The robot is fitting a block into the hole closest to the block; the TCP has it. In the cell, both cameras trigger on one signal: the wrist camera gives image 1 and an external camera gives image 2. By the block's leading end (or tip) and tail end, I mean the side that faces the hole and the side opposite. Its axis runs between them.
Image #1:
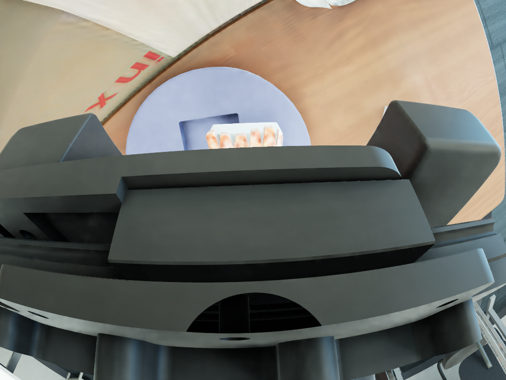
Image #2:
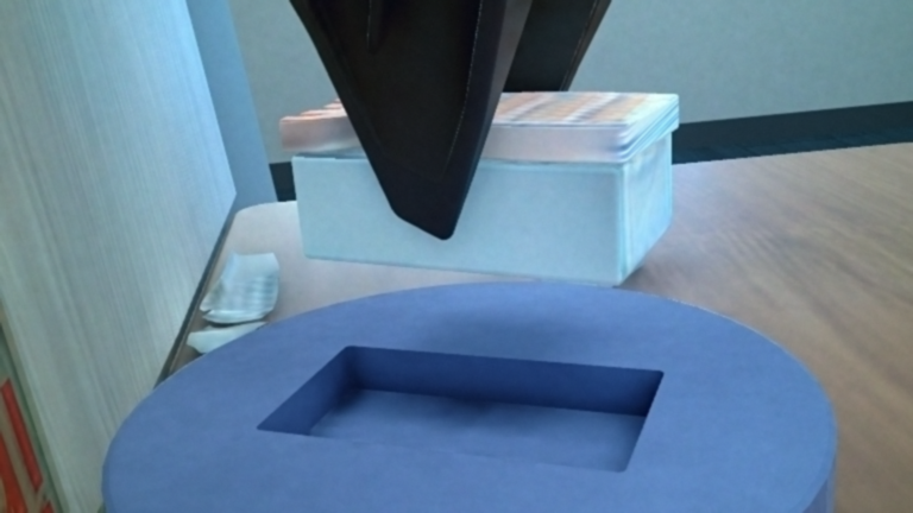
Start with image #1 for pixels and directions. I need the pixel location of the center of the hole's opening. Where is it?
(216, 166)
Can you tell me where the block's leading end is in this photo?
(246, 177)
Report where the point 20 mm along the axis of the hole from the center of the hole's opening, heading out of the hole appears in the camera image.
(213, 178)
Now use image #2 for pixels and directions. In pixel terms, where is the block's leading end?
(488, 243)
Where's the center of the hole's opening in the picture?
(464, 399)
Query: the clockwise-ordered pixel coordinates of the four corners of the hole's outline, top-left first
(253, 429), (347, 345), (665, 371), (624, 473)
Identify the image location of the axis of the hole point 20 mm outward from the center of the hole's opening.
(456, 303)
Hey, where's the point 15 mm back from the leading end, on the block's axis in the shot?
(483, 172)
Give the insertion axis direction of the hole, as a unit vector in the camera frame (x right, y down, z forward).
[0.08, 0.95, 0.31]
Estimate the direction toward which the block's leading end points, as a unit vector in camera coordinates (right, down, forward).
[0.07, 0.95, 0.32]
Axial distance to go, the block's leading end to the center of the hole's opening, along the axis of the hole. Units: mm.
25.0 mm
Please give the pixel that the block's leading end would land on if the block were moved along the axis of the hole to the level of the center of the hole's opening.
(496, 355)
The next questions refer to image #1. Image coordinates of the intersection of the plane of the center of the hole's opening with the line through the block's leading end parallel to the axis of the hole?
(246, 162)
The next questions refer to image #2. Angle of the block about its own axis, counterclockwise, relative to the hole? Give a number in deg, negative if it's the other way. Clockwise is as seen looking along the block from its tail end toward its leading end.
-5
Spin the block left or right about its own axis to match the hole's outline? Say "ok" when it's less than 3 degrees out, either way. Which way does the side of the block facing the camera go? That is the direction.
Right
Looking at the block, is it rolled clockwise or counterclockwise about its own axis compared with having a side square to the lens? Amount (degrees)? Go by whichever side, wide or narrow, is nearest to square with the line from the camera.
Clockwise, 25 degrees
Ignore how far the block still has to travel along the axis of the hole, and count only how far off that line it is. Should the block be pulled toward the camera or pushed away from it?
pulled
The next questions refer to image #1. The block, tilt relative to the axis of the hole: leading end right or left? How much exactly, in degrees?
0 degrees
